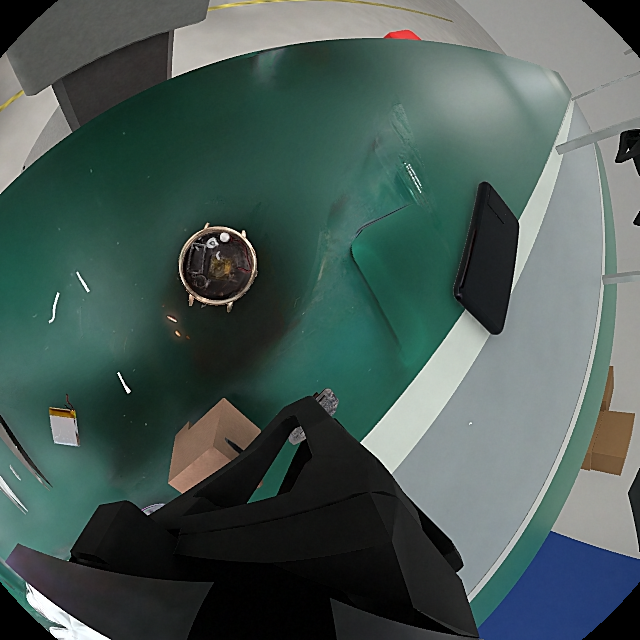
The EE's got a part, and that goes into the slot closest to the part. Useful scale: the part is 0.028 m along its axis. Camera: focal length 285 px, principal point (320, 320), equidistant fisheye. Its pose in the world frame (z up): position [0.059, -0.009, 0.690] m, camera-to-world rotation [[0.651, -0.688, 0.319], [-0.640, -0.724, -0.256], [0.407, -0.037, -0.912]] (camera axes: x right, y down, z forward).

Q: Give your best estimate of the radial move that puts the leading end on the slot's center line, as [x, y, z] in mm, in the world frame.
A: [-1.2, 13.1, 4.0]

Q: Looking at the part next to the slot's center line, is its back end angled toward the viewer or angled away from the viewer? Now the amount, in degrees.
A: away, 10.9°

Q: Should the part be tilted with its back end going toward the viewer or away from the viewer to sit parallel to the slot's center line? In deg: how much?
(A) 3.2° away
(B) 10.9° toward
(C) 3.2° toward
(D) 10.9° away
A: B

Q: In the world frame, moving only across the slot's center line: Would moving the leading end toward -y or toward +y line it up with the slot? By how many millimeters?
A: +y, 13.1 mm

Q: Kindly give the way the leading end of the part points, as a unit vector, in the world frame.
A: [-1.00, -0.02, -0.07]

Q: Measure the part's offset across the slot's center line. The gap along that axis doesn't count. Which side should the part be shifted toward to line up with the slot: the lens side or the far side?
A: the lens side

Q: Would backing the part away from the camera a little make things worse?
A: Yes

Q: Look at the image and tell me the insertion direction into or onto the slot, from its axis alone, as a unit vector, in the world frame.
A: [-0.96, 0.00, -0.29]

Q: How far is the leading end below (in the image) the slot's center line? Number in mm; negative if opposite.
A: 9.7

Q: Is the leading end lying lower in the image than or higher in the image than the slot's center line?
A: lower

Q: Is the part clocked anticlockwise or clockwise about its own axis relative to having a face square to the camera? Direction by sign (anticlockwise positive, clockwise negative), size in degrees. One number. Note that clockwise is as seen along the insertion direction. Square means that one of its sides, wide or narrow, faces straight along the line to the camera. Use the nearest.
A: 30.0

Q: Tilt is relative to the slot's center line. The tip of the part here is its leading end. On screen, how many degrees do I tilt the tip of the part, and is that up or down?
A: 6.7°, up

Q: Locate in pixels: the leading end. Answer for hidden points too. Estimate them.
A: (290, 442)

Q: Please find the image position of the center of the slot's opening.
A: (241, 451)

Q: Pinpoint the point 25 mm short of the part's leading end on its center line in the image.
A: (329, 399)

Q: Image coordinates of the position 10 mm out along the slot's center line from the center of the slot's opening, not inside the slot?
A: (258, 437)

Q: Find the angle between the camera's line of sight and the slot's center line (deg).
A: 62.9°

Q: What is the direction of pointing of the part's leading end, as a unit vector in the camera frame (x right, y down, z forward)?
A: [-0.67, 0.70, -0.25]

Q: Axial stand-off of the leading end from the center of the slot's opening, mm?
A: 15.8 mm

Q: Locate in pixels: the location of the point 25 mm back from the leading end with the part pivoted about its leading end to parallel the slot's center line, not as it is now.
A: (334, 404)

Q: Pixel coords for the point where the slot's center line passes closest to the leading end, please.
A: (268, 429)

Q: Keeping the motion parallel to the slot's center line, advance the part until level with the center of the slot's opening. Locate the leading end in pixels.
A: (263, 463)
